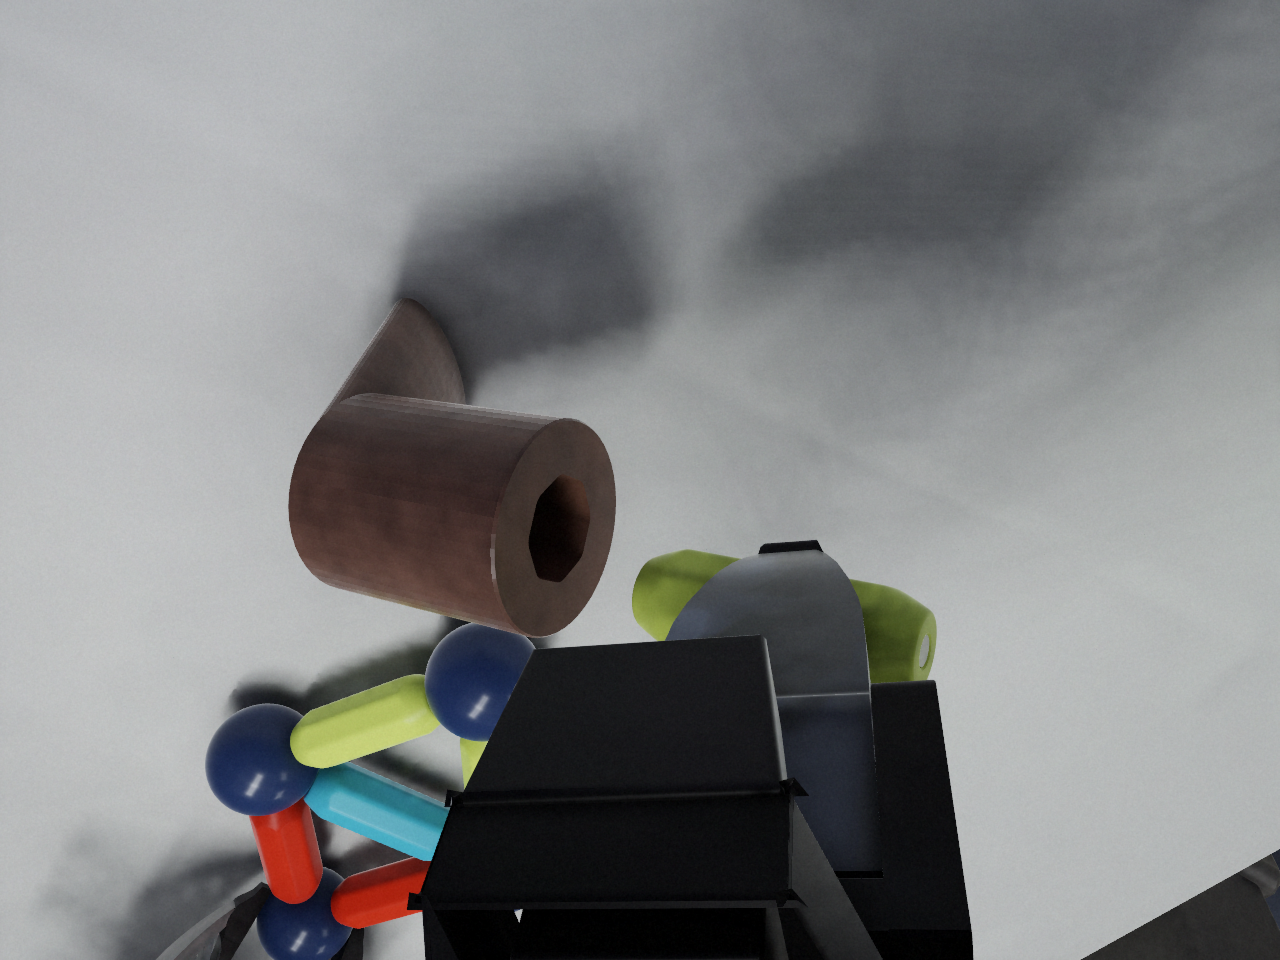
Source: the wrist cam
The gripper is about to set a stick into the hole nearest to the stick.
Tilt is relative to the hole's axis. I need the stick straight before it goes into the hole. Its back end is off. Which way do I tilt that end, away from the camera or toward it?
Away from the camera.

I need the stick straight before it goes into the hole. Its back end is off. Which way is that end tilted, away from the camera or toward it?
Toward the camera.

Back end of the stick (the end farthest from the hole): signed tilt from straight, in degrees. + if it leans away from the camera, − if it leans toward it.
-4°

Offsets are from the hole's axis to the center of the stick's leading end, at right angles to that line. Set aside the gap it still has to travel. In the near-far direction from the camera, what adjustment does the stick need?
Move it nearer the camera.

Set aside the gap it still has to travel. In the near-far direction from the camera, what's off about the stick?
It's too far from the camera.

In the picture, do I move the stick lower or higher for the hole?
Move it higher in the picture.

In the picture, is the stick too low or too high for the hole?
It's too low in the picture.
